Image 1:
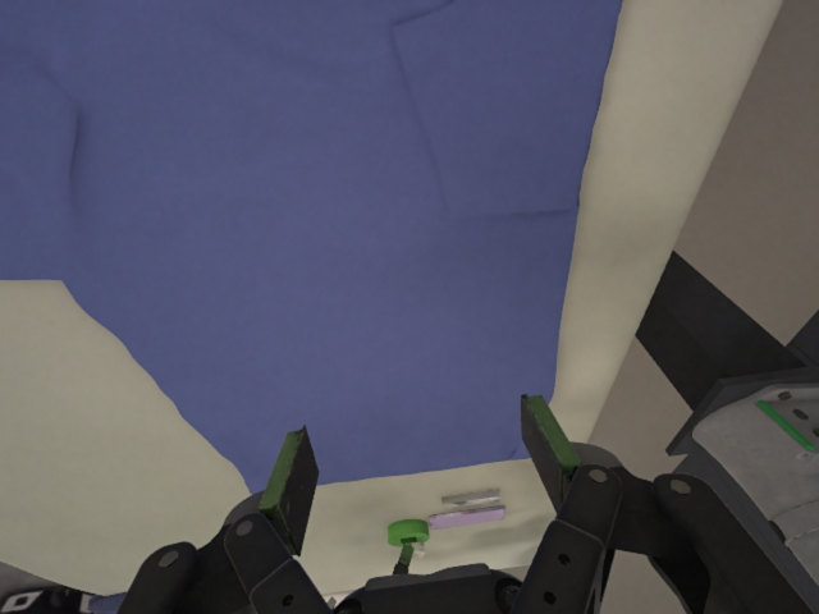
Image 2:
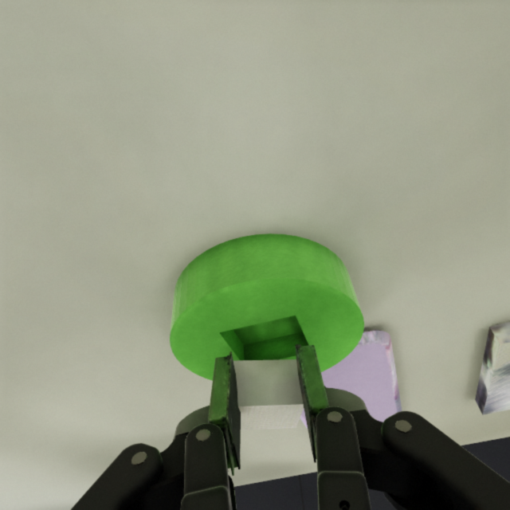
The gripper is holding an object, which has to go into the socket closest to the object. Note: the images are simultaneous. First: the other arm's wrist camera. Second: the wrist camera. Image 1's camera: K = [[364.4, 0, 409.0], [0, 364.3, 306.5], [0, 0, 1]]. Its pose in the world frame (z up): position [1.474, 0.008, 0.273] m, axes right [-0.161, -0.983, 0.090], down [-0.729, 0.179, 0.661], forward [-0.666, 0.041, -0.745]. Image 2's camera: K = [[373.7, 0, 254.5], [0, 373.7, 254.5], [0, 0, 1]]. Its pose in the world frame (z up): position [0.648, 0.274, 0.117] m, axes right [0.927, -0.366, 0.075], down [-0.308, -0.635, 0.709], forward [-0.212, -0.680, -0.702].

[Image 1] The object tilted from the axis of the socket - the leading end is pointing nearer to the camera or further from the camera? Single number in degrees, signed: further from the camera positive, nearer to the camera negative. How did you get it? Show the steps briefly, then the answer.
If it were straight, the object would be seen about 75° from end-on
It's seen about 75° from end-on
Its tail end leans 75 - 75 = 0°
=> 0
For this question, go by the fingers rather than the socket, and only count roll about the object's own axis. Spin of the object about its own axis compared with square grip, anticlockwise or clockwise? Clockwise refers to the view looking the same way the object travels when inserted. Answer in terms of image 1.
clockwise
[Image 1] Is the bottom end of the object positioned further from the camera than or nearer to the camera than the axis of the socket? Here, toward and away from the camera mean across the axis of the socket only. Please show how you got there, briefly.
Image 1: leading end at (415, 544), socket at (408, 540)
Image 2: leading end at (262, 374), socket at (268, 342)
Let g be the gap along the axis, d the offset away from image 1's camera, and s the offset to the right in image 1
s ≈ 13.1 mm
In image 1 it looks 9.3 mm out along the axis: 0.96 g + 0.27 d = 9.3
In image 2 it looks -4.1 mm across the axis (right is positive): -0.99 d + 0.16 s = -4.1
Solving: g = 7.9 mm, d = 6.3 mm
=> further
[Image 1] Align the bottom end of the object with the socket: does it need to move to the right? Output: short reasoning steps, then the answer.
Leading end at (415, 544), socket at (408, 540)
Gap along the axis ≈ 8.0 mm
Pushed straight in, it lands at (415, 540)
Its miss has a component of 6.2 px to the right
Scale that way ≈ 0.47 px/mm
Offset = 6.2 / 0.47 = 13.2 mm
=> no
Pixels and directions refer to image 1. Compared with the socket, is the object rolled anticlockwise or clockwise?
clockwise
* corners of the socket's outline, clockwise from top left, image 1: (400, 538), (416, 536), (417, 541), (401, 543)
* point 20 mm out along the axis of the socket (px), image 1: (409, 551)
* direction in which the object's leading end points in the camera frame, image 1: [-0.11, -0.66, 0.74]
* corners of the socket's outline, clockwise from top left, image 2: (219, 332), (298, 314), (311, 352), (242, 366)
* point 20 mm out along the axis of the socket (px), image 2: (272, 384)
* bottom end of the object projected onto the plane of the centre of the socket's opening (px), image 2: (261, 358)
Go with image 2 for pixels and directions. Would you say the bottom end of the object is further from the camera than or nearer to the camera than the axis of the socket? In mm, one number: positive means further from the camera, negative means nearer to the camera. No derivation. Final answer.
14.0
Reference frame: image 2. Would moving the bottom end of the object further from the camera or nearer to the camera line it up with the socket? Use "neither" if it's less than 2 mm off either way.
nearer
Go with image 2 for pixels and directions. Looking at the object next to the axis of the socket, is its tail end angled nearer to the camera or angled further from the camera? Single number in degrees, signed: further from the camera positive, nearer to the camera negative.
1
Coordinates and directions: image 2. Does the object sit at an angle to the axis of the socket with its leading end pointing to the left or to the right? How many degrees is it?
0°
